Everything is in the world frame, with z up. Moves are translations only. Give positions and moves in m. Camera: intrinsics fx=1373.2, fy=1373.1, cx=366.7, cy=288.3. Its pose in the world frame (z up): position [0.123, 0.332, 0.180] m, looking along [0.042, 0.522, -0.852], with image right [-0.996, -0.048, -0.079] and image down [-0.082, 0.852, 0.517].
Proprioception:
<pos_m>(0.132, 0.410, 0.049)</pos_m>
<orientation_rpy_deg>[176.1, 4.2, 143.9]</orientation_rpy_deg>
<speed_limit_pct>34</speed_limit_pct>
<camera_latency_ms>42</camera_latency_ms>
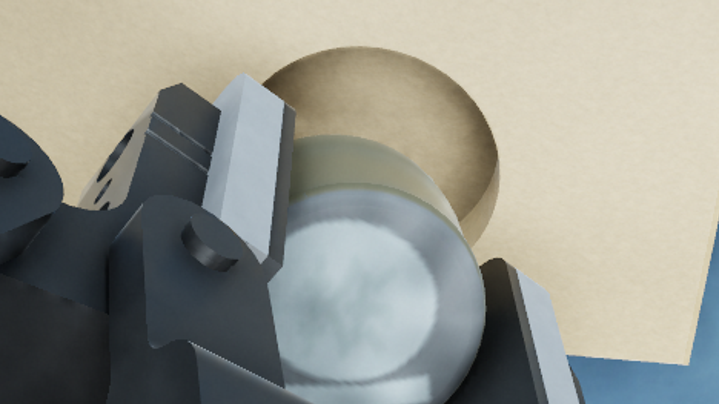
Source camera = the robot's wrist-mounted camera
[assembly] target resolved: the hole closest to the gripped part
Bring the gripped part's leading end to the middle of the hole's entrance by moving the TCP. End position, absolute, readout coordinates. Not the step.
(0.130, 0.409, 0.027)
